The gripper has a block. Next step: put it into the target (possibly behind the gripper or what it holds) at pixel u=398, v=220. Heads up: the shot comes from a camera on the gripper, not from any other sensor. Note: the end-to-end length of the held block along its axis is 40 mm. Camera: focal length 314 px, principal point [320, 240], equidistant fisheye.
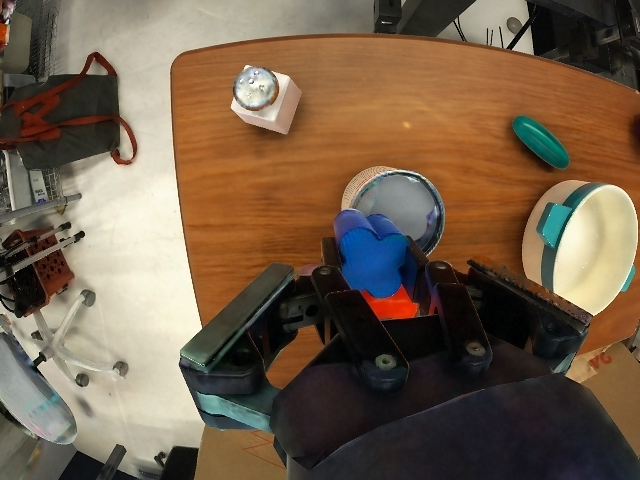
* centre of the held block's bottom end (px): [360, 239]
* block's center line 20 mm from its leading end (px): [365, 251]
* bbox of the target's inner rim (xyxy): [352, 175, 440, 264]
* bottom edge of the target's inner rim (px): [395, 264]
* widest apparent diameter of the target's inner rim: 91 px
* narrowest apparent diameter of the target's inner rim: 86 px
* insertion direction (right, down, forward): [0.00, -0.27, 0.96]
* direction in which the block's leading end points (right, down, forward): [-0.04, -0.32, 0.95]
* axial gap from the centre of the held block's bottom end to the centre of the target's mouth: 2.7 mm
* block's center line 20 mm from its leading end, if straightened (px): [364, 249]
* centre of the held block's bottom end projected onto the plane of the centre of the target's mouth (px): [359, 238]

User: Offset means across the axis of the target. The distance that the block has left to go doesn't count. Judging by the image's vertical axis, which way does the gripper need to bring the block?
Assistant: Up

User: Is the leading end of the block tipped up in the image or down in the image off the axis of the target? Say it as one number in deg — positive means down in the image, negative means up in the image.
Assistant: -3

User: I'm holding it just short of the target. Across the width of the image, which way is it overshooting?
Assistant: To the left.

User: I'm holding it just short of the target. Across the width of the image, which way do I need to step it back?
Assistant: To the right.
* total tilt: 4°
